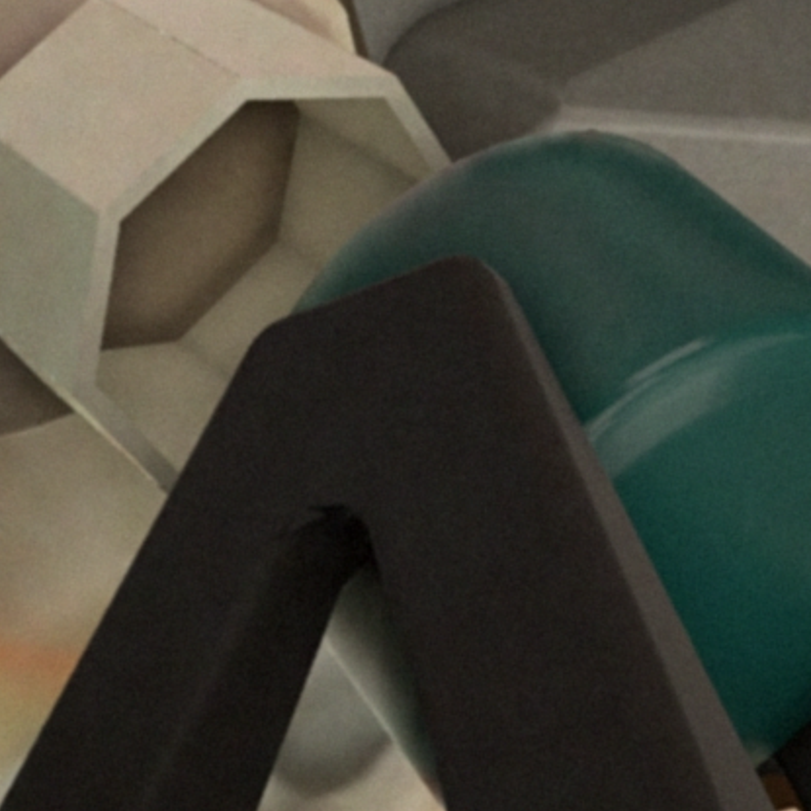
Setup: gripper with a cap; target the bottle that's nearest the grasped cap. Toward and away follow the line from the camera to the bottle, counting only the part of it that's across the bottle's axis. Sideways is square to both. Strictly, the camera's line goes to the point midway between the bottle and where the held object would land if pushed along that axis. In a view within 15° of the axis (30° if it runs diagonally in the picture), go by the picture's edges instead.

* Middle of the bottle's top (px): [283, 285]
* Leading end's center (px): [500, 384]
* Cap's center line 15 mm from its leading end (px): [637, 527]
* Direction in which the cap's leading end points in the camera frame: [-0.54, -0.44, 0.72]
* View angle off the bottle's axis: 42°
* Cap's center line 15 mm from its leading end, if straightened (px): [665, 493]
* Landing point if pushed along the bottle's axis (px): [387, 309]
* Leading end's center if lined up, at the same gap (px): [395, 363]
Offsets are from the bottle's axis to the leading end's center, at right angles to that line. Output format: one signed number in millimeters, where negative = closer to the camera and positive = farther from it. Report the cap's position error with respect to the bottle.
9
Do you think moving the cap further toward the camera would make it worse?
No
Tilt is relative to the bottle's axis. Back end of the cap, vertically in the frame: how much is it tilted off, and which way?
9°, down
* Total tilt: 9°
